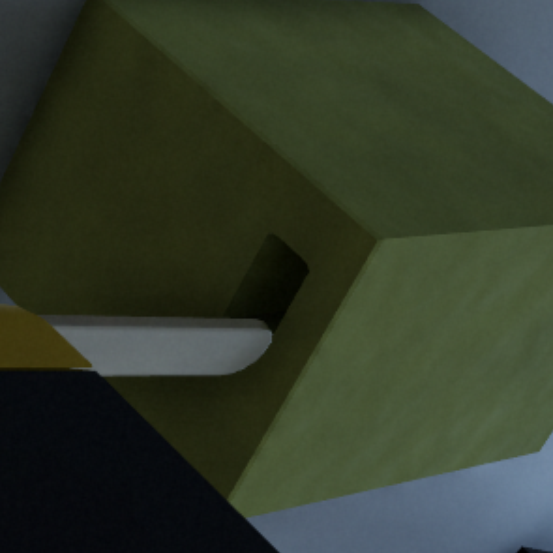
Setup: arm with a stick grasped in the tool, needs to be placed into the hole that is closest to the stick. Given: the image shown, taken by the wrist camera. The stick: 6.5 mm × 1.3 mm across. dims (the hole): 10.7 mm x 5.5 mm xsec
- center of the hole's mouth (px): [264, 295]
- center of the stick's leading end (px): [261, 347]
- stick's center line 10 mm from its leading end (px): [181, 346]
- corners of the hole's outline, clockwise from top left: [270, 229], [311, 267], [258, 361], [218, 322]
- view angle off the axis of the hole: 39°
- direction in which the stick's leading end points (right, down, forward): [0.80, 0.08, 0.60]
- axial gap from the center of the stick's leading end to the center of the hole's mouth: 1 mm
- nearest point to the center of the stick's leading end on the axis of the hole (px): [255, 296]
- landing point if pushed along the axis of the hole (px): [270, 346]
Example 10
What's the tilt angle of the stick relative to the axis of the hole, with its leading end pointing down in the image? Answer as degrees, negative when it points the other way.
5
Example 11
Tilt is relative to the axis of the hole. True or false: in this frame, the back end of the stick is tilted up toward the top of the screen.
True
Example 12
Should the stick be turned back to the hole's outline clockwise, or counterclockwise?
counterclockwise
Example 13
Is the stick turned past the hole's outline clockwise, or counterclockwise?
clockwise
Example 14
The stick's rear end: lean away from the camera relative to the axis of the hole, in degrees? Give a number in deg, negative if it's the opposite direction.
3
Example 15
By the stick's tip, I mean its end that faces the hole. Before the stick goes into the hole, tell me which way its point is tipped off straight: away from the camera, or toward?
Toward
